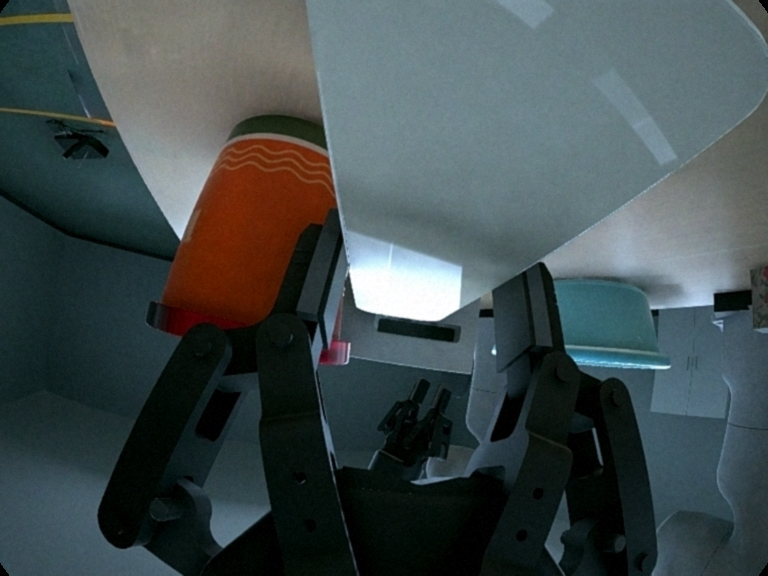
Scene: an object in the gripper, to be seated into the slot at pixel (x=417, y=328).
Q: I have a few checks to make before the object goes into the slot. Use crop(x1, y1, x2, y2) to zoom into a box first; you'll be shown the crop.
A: crop(180, 110, 510, 440)
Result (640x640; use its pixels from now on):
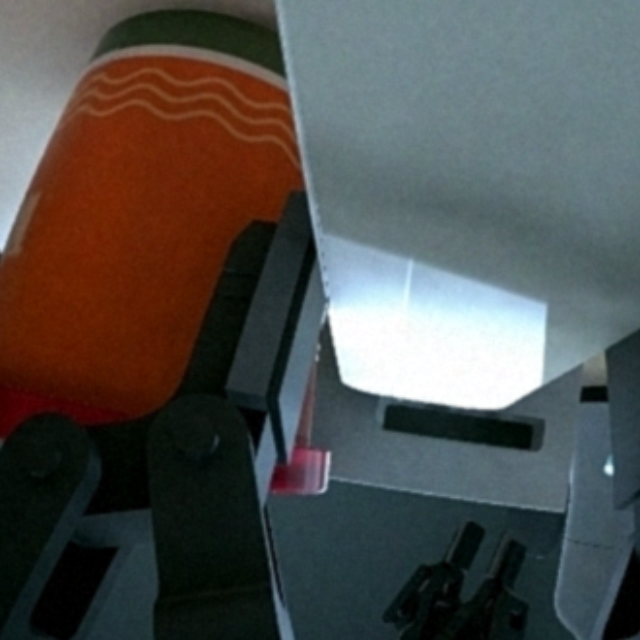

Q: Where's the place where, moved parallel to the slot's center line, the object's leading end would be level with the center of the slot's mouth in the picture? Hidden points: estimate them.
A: (423, 391)

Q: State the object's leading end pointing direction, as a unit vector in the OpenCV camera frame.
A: [-0.05, 0.22, 0.97]

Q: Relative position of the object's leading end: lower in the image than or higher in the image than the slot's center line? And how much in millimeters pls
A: 11 mm higher

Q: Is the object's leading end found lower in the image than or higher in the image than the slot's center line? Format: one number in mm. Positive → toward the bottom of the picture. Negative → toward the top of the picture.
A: -11

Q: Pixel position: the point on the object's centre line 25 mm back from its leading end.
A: (431, 375)

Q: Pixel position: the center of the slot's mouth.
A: (460, 424)

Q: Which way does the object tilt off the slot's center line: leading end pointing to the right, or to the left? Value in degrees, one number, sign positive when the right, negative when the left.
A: -7

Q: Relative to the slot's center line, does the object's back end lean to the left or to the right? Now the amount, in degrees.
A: 7 degrees right

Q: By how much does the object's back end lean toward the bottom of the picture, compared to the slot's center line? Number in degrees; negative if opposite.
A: -2

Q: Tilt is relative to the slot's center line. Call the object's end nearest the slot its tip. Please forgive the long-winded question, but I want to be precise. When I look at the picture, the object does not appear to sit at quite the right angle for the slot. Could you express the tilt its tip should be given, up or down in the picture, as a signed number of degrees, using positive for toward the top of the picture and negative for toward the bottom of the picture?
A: +2°

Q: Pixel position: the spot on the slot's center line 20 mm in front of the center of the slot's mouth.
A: (463, 419)

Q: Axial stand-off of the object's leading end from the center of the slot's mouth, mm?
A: Hard to tell from nearly end-on: roughly 0 to 9 mm. A side view would help.

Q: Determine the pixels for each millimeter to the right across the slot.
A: 3.2

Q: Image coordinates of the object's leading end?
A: (423, 389)

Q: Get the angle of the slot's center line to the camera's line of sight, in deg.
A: 4

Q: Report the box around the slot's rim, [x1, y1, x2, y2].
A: [374, 395, 546, 452]
